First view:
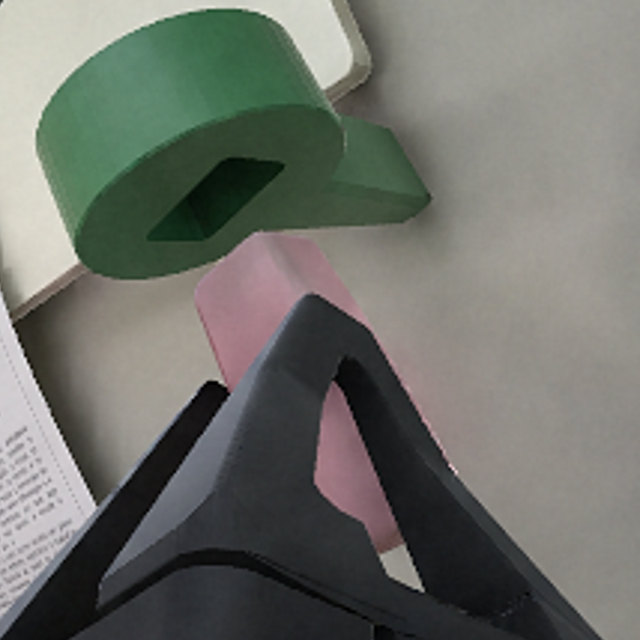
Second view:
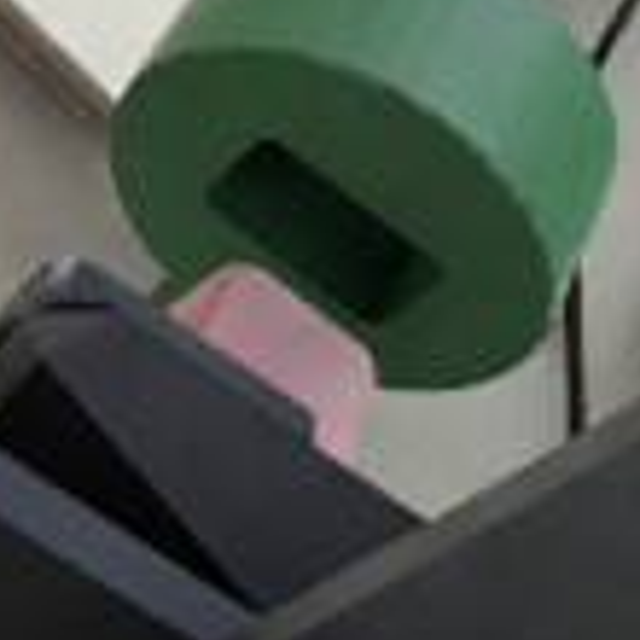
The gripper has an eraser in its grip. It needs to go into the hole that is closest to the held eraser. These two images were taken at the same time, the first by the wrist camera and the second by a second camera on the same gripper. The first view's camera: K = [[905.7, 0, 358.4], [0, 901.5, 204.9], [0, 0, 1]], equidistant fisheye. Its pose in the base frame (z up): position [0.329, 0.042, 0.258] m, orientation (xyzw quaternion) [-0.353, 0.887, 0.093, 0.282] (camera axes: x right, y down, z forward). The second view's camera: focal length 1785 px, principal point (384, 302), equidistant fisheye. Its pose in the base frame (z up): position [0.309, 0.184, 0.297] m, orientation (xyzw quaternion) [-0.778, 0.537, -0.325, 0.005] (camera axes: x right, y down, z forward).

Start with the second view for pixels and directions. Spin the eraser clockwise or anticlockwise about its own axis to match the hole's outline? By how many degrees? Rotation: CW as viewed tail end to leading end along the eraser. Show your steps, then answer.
Across its leading end, its midline runs from (208, 275) to (343, 372)
Matched to the hole, that would run from (206, 277) to (346, 371)
So it's rolled about 3° clockwise
=> 3° anticlockwise
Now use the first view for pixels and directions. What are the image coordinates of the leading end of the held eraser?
(247, 259)
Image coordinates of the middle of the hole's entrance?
(215, 201)
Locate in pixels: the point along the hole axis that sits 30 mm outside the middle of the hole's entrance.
(281, 333)
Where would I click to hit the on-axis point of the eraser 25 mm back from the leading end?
(305, 369)
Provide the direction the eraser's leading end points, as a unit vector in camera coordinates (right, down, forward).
[-0.46, -0.78, 0.42]
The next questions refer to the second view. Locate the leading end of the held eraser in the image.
(277, 325)
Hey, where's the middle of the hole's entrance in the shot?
(322, 235)
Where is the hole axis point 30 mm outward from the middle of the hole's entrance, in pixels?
(214, 429)
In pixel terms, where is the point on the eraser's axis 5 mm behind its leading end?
(262, 357)
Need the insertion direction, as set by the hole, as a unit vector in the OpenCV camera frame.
[0.38, -0.73, 0.57]
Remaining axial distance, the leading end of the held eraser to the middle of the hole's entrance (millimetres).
13.8 mm
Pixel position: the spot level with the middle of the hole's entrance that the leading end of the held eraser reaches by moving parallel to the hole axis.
(324, 239)
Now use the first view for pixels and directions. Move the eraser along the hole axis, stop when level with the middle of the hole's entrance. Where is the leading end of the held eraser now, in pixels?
(218, 200)
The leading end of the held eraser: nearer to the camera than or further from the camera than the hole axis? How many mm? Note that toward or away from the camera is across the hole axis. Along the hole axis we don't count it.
0.0 mm
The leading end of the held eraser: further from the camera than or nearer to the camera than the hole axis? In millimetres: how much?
0.0 mm
